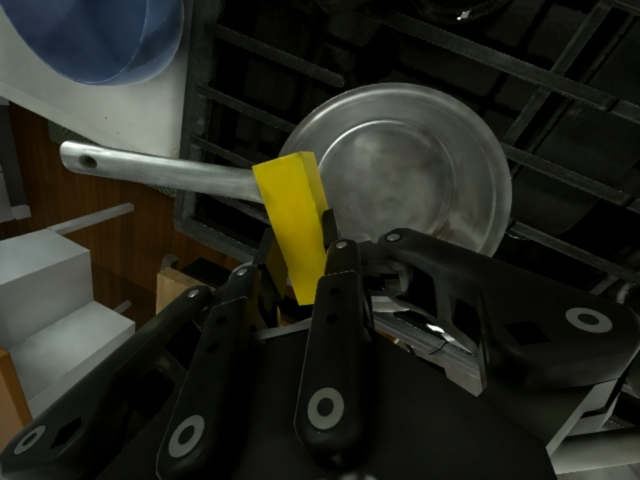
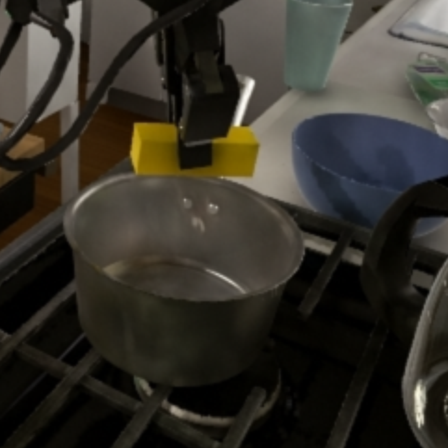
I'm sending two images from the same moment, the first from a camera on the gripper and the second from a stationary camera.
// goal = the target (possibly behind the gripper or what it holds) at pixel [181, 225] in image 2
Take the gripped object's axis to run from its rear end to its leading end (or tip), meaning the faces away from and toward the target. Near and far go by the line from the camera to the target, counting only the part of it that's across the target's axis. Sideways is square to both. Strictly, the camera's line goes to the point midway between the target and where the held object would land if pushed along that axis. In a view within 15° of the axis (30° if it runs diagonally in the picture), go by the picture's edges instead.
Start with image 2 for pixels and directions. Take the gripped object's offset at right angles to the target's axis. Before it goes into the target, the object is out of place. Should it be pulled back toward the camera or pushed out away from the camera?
Pulled back

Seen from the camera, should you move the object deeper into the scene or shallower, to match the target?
Shallower

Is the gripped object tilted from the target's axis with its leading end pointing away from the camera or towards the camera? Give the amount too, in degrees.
2° away

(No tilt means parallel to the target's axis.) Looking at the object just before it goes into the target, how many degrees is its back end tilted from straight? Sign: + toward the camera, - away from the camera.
+2°
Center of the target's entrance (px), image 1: (374, 218)
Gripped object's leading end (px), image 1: (311, 223)
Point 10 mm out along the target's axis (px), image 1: (373, 223)
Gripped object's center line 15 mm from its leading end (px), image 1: (305, 231)
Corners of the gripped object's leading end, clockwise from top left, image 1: (272, 163), (313, 150), (347, 278), (309, 283)
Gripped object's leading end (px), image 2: (190, 166)
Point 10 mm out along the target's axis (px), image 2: (183, 212)
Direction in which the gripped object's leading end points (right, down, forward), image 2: [-0.08, 0.89, 0.44]
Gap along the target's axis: 25 mm
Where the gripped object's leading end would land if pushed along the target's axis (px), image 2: (187, 197)
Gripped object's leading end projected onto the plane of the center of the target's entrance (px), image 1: (321, 212)
